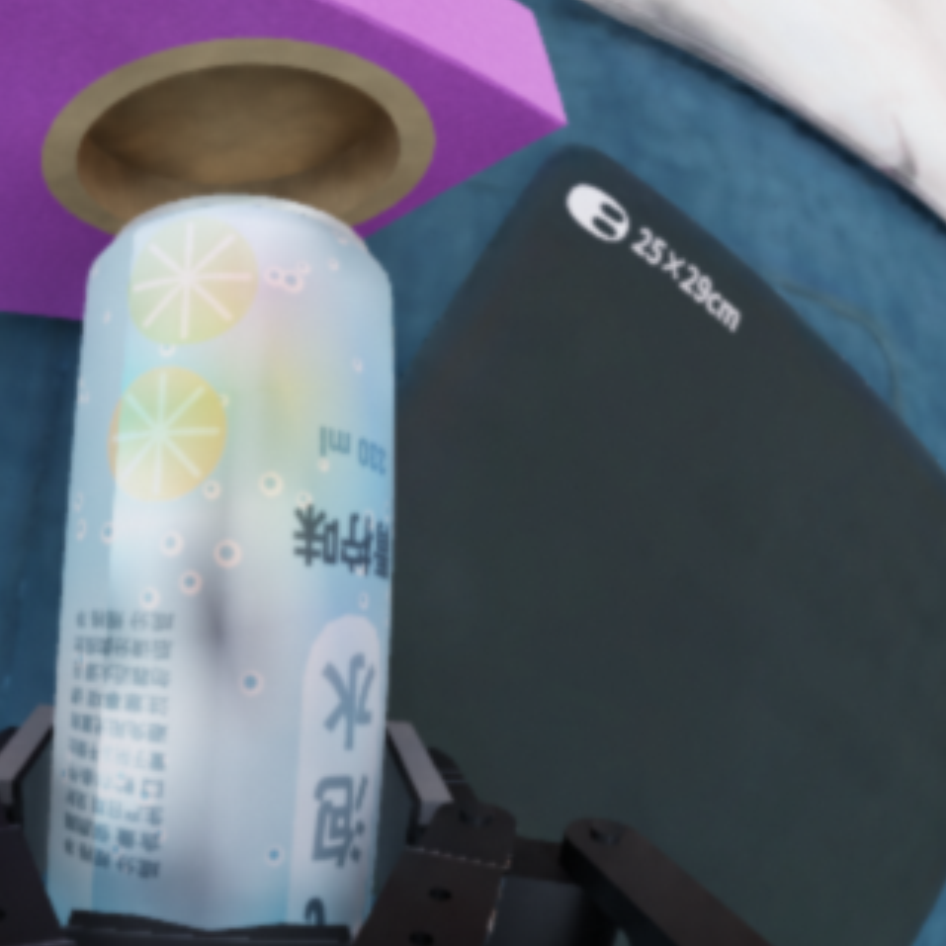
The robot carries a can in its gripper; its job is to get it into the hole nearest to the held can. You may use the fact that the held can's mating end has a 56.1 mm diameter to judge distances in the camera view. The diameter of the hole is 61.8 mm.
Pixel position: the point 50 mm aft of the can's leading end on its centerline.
(227, 522)

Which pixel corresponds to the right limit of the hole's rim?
(400, 159)

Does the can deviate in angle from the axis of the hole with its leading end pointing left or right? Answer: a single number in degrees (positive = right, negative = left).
6

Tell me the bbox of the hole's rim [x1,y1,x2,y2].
[76, 63, 400, 237]

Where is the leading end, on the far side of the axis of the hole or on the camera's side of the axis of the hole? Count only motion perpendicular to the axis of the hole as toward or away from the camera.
Far side

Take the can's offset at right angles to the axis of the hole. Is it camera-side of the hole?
No.

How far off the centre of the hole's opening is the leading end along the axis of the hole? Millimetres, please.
19.0 mm

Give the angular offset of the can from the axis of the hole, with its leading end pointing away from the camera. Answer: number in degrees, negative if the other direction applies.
2

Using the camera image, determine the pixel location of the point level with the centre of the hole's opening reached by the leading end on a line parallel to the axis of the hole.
(233, 176)

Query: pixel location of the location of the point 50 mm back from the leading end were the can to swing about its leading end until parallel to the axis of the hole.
(257, 523)

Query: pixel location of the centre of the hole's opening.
(238, 164)

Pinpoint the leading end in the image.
(240, 260)
